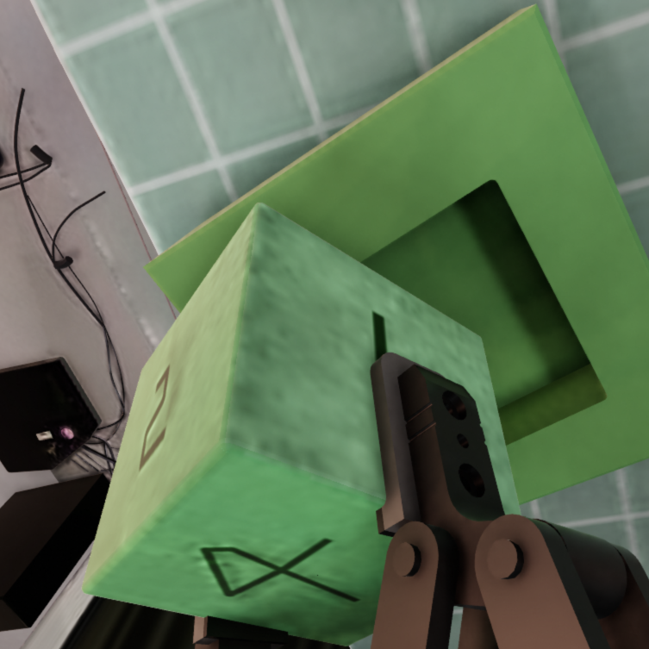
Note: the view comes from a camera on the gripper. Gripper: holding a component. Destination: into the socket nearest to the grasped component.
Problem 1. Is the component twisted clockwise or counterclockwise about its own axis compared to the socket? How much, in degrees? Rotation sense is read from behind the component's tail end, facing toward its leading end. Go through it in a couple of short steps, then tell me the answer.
Across its leading end, its midline runs from [186, 291] to [411, 402]
Matched to the socket, that would run from [214, 266] to [383, 417]
So it's rolled about 17° counterclockwise
Final answer: Counterclockwise, 17 degrees
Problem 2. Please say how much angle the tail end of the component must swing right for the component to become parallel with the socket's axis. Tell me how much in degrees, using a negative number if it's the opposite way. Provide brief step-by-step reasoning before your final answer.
Leading end at [311, 353]
50 mm back along its center line: [306, 518]
If it were straight, that would be at [259, 466]
The difference has a component of 52.4 px right
At about 4.67 px/mm, that's 52.4 / 4.67 = 11.2 mm
Its tail end leans asin(11.2 / 50) = 13° that way, so its leading end points left
Final answer: -13
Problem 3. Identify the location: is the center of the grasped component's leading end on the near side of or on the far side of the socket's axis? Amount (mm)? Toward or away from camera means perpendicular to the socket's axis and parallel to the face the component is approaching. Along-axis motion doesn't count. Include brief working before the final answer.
Leading end at [311, 353], socket at [445, 356]
Gap along the axis ≈ 18.3 mm
Pushed straight in, it lands at [324, 325]
Its miss has a component of 2.4 px to the near side
Scale that way ≈ 2.92 px/mm
Offset = 2.4 / 2.92 = 0.8 mm
Final answer: Near side, 0.8 mm
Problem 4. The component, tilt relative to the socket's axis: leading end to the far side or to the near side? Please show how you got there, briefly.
Leading end at [311, 353]
50 mm back along its center line: [306, 518]
If it were straight, that would be at [259, 466]
The difference has a component of 51.6 px to the far side
At about 3.49 px/mm, that's 51.6 / 3.49 = 14.8 mm
Its tail end leans asin(14.8 / 50) = 17° that way, so its leading end points to the near side
Final answer: Near side
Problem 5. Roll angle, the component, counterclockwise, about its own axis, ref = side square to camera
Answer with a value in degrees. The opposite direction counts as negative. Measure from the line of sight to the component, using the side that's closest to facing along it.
-34
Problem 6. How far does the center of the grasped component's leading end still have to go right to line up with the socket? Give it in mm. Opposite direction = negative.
38.2
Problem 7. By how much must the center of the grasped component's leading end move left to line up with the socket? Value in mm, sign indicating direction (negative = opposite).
-38.2
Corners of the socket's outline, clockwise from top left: [274, 304], [495, 178], [613, 407], [409, 489]
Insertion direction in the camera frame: [0.12, -0.49, 0.87]
